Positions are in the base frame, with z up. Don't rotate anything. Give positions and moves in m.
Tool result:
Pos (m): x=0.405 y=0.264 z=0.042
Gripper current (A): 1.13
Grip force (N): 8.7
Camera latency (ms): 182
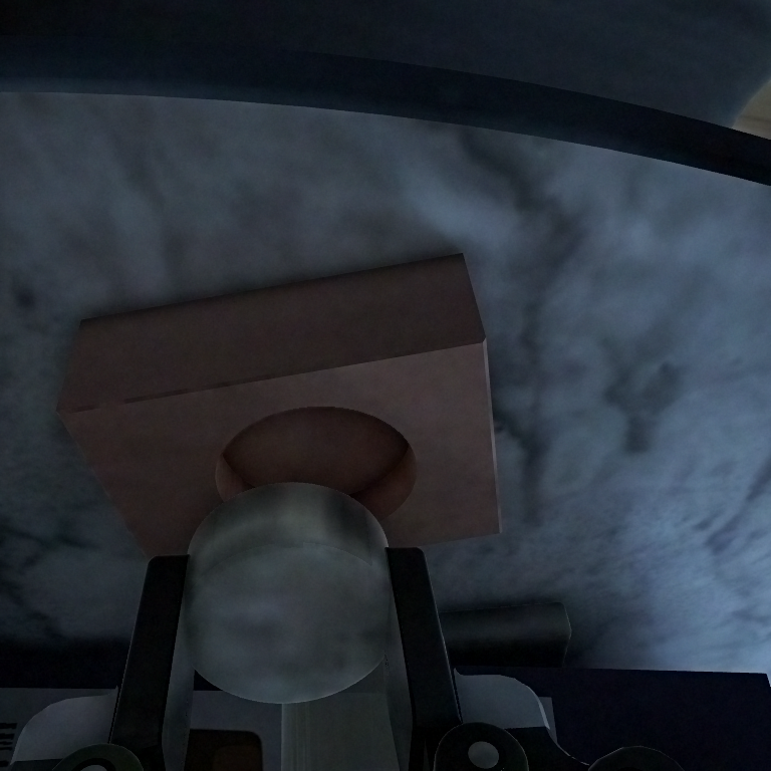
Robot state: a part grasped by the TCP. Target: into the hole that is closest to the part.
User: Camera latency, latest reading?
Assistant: 182 ms
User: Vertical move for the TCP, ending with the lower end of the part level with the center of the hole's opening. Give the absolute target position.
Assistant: x=0.405 y=0.264 z=0.030
